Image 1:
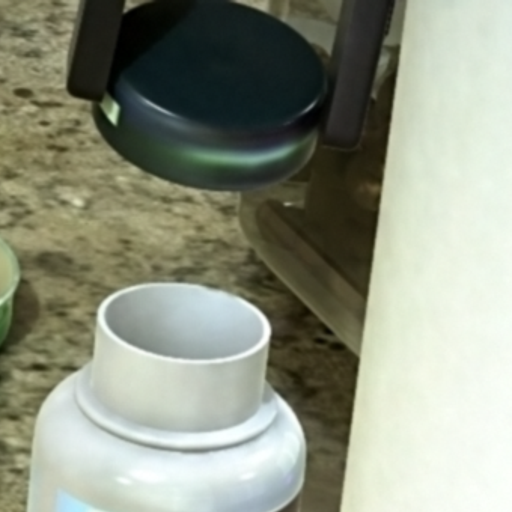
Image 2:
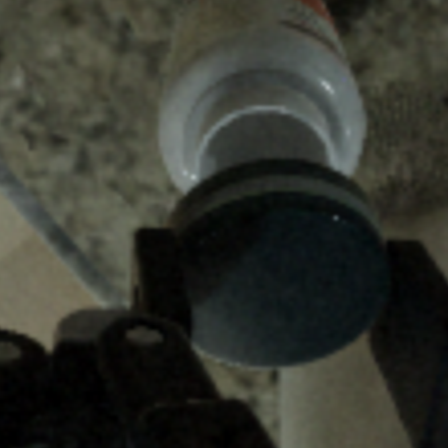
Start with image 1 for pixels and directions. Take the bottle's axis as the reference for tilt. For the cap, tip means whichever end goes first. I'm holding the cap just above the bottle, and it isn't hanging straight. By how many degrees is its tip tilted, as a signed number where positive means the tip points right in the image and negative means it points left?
-4°
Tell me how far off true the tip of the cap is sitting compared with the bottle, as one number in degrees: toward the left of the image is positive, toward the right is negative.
4°
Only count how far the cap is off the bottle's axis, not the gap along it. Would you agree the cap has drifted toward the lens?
No
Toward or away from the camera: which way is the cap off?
Away from the camera
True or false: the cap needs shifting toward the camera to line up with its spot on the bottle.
True
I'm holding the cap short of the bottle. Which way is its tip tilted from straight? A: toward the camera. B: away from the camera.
B
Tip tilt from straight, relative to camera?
13° away from the camera.
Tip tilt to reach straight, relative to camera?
13° toward the camera.
